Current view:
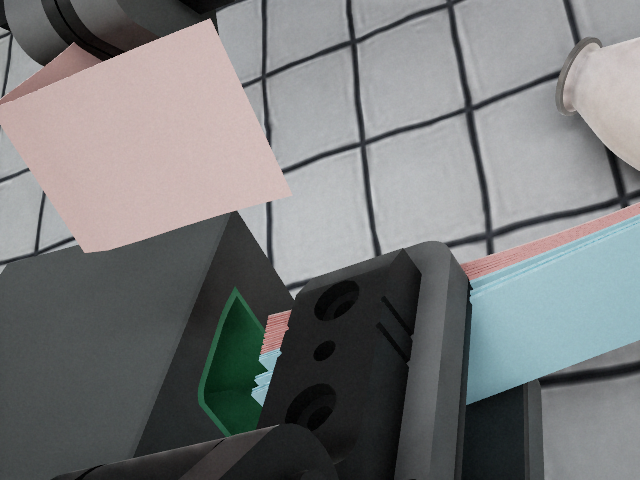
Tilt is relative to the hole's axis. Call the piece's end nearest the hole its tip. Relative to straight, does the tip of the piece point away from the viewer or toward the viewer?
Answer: away

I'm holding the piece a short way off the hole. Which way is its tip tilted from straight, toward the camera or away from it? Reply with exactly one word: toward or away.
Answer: away

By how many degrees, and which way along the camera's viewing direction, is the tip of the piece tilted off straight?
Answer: 3° away from the camera

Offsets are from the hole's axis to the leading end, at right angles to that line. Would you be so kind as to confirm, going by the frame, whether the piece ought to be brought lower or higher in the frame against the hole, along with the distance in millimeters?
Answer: Higher, 0.7 mm

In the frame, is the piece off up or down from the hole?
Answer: down

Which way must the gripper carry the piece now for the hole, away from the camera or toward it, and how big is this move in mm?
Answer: Away from the camera, 2.6 mm.

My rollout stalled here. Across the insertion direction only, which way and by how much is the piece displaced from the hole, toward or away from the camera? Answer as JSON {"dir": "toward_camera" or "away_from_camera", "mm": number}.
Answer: {"dir": "toward_camera", "mm": 2.6}

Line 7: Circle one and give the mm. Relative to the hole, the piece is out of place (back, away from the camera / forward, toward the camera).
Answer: Forward, toward the camera, 2.6 mm

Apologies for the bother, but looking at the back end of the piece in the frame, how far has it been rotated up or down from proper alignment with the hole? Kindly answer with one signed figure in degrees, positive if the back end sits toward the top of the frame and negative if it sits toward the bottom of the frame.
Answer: +8°
